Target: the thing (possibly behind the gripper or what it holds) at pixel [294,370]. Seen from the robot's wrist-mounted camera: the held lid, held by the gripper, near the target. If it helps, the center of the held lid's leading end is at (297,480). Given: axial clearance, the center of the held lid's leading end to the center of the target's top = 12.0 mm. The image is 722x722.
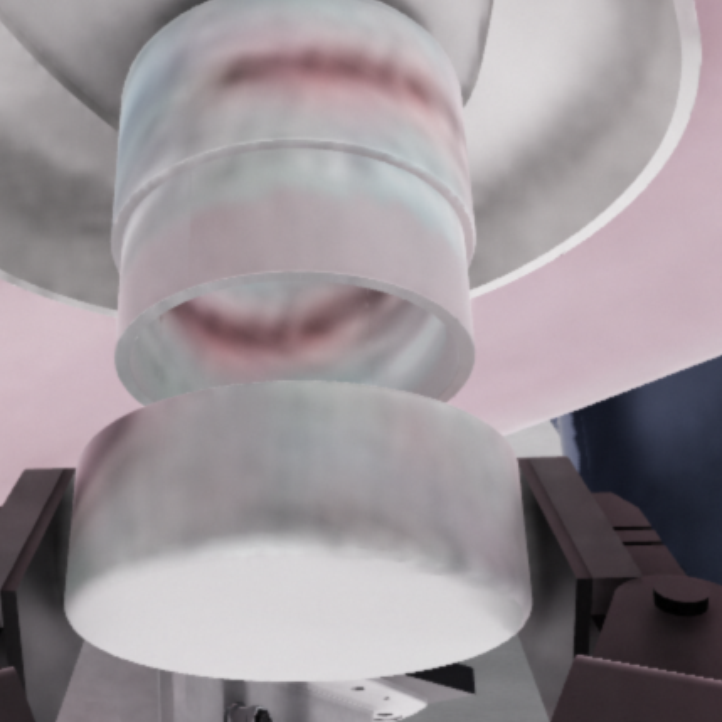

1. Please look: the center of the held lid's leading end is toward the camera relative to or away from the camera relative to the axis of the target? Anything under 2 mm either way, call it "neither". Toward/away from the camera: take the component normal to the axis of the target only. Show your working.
Leading end at (297,480), target at (294,370)
Gap along the axis ≈ 12.0 mm
Pushed straight on, it lands at (295,396)
Its miss has a component of 26.1 px away from the camera
Scale that way ≈ 3.54 px/mm
Offset = 26.1 / 3.54 = 7.4 mm
Answer: Away
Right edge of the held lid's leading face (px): (515,478)
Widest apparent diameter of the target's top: 357 px
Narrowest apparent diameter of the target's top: 170 px
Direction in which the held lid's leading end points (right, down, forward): [0.00, -0.88, 0.48]
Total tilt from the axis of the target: 1°
